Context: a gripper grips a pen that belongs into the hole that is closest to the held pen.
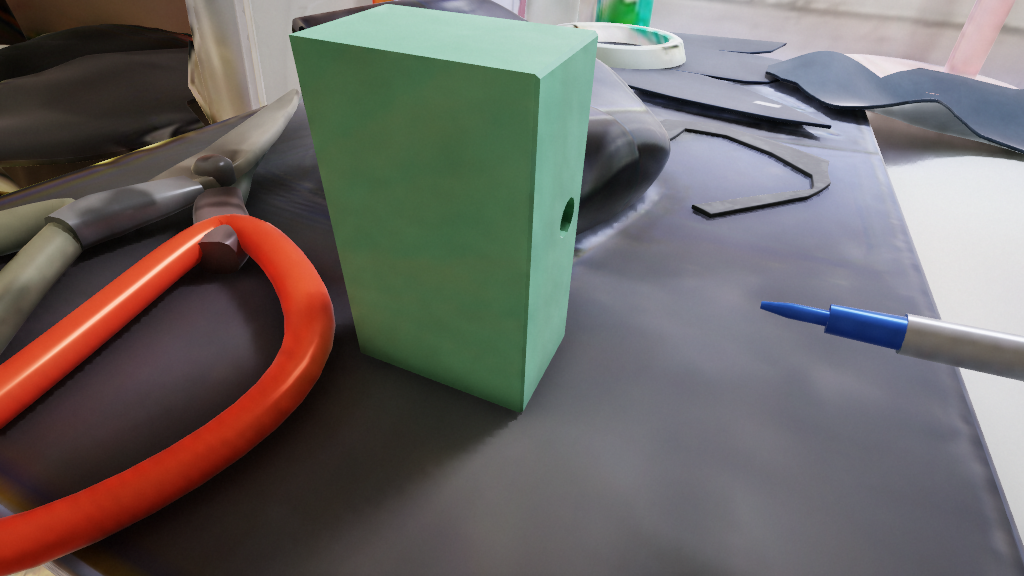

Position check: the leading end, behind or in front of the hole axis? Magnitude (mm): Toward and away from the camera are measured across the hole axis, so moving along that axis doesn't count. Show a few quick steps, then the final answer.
Leading end at (760, 304), hole at (567, 217)
Gap along the axis ≈ 33.6 mm
Pushed straight in, it lands at (555, 249)
Its miss has a component of 3.0 px toward the viewer
Scale that way ≈ 1.45 px/mm
Offset = 3.0 / 1.45 = 2.1 mm
=> in front, 2.1 mm

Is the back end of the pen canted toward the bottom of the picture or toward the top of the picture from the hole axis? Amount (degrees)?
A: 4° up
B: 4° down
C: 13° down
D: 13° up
A

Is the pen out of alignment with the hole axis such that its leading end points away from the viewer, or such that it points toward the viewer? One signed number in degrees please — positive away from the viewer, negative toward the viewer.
8

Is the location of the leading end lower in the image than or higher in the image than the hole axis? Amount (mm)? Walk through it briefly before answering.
Leading end at (760, 304), hole at (567, 217)
Gap along the axis ≈ 33.6 mm
Pushed straight in, it lands at (555, 249)
Its miss has a component of 34.1 px toward the bottom of the picture
Scale that way ≈ 5.78 px/mm
Offset = 34.1 / 5.78 = 5.9 mm
=> lower, 5.9 mm

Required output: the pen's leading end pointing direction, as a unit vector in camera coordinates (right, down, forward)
[-0.87, -0.21, 0.45]
